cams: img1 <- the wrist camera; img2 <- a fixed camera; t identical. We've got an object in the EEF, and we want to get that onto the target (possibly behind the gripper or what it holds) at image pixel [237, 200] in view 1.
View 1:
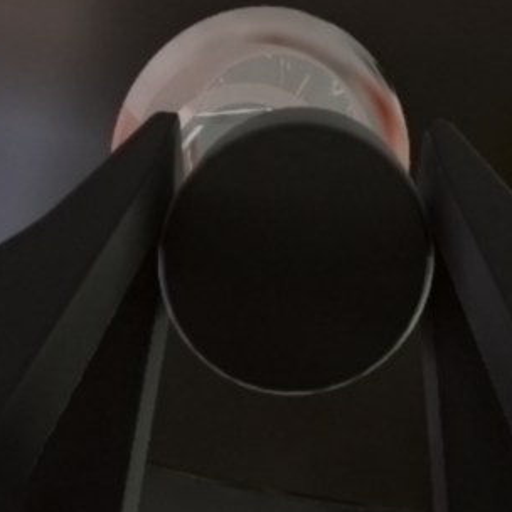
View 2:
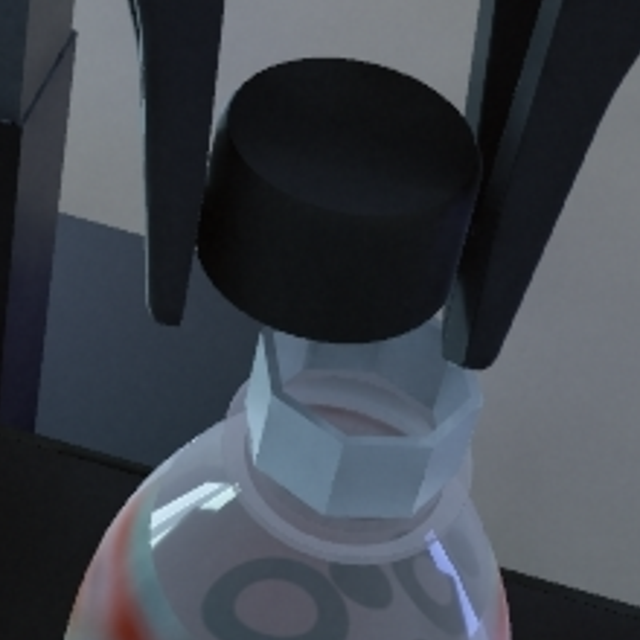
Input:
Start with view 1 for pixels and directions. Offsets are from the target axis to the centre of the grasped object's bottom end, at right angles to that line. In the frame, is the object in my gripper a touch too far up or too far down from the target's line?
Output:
down

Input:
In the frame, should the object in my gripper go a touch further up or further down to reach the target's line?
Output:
up

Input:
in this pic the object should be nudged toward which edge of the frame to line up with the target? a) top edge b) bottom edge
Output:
a

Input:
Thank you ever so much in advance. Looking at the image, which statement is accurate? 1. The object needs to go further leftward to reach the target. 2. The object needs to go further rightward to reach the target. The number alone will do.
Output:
1

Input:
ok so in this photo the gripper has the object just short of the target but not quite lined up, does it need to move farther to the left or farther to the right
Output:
farther to the left

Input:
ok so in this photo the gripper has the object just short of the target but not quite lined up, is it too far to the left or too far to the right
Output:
too far to the right

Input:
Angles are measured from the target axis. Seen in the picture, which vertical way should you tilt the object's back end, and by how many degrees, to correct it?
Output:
Up, 4°
